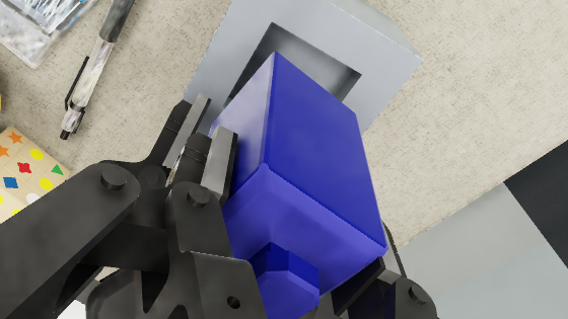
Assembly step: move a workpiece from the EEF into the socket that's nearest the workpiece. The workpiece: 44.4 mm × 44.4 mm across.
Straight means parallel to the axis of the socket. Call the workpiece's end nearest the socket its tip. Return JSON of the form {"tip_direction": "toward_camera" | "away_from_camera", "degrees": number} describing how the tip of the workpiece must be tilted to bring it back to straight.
{"tip_direction": "away_from_camera", "degrees": 3}
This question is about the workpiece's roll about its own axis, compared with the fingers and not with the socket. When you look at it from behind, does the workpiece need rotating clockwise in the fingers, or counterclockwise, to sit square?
counterclockwise
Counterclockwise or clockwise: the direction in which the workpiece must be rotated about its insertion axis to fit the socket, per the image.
counterclockwise
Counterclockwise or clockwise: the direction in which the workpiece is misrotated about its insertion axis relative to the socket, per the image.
clockwise
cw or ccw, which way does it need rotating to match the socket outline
ccw
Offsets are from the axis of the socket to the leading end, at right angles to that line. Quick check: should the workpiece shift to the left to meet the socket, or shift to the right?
It should shift to the right.
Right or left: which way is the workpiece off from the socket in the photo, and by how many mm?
Left, 3.5 mm
